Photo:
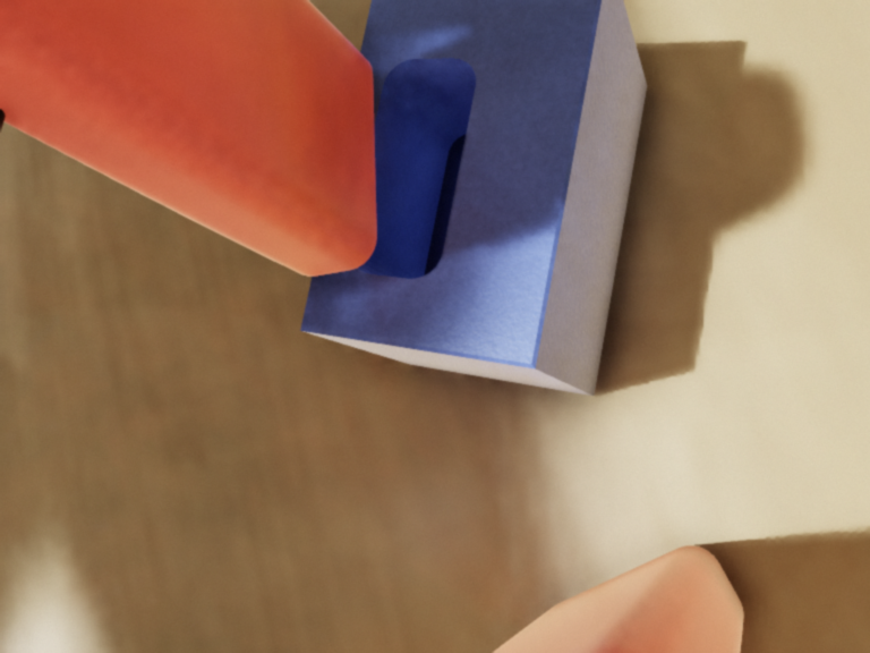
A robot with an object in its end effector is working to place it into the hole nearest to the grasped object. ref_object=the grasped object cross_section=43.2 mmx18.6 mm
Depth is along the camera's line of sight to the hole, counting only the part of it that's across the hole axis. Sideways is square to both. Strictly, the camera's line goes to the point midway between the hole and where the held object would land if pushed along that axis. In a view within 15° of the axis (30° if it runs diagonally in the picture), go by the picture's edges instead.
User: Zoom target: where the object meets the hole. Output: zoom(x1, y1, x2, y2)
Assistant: zoom(170, 0, 700, 530)
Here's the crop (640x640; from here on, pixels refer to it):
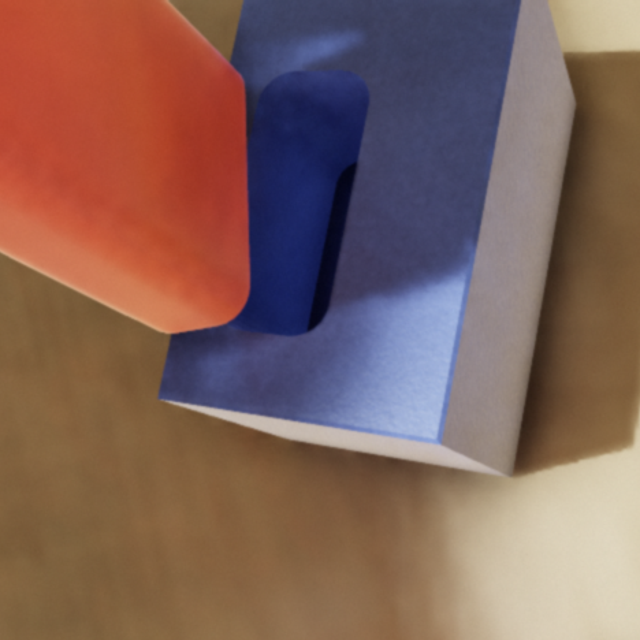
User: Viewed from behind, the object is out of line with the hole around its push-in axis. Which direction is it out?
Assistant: Counterclockwise
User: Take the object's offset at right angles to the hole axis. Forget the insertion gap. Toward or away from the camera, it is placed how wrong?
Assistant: Too far away from the camera
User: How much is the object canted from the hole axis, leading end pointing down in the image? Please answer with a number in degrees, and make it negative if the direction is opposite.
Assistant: 0
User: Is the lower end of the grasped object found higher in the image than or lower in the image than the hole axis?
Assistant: Lower
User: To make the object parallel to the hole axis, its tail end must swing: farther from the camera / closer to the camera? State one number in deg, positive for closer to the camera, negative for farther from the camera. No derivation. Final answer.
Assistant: 1
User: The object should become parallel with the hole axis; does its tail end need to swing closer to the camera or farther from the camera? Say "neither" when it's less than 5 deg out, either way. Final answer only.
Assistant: neither
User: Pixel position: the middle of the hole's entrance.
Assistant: [291, 199]
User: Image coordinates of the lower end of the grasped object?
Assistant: [196, 198]
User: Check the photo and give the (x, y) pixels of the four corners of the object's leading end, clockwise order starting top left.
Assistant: [147, 89], [246, 60], [252, 321], [146, 339]
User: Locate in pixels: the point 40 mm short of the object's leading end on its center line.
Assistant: [20, 66]
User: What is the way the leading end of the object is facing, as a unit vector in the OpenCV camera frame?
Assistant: [0.39, 0.19, 0.90]
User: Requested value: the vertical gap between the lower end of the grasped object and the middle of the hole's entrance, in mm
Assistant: 11.7 mm
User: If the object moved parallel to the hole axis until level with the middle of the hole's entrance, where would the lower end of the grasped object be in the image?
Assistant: [232, 224]
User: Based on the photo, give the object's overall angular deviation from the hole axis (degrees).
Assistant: 1 deg
